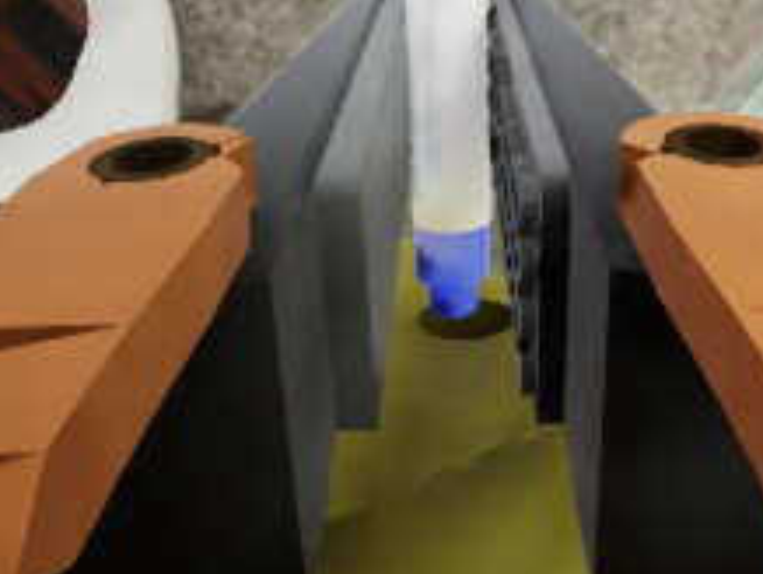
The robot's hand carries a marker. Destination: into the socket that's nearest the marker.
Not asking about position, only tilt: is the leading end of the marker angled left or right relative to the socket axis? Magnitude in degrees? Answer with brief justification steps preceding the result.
Leading end at x=453, y=308
30 mm back along its center line: x=448, y=102
If it were straight, that would be at x=448, y=102
The difference has a component of 0.8 px right
At about 7.32 px/mm, that's 0.8 / 7.32 = 0.1 mm
Its rear end leans asin(0.1 / 30) = 0° that way
Answer: 0°

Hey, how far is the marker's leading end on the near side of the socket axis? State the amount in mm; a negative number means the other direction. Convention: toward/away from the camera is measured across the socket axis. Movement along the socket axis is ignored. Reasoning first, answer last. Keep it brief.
Leading end at x=453, y=308, socket at x=465, y=317
Gap along the axis ≈ 1.5 mm
Pushed straight in, it lands at x=454, y=317
Its miss has a component of 0.3 px to the far side
Scale that way ≈ 2.95 px/mm
Offset = 0.3 / 2.95 = 0.1 mm
Answer: -0.1

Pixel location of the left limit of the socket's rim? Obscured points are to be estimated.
x=415, y=319

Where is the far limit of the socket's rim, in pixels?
x=464, y=297

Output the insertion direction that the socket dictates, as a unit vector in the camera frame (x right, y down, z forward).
[0.02, 0.98, 0.21]

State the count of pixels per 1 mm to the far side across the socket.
3.0
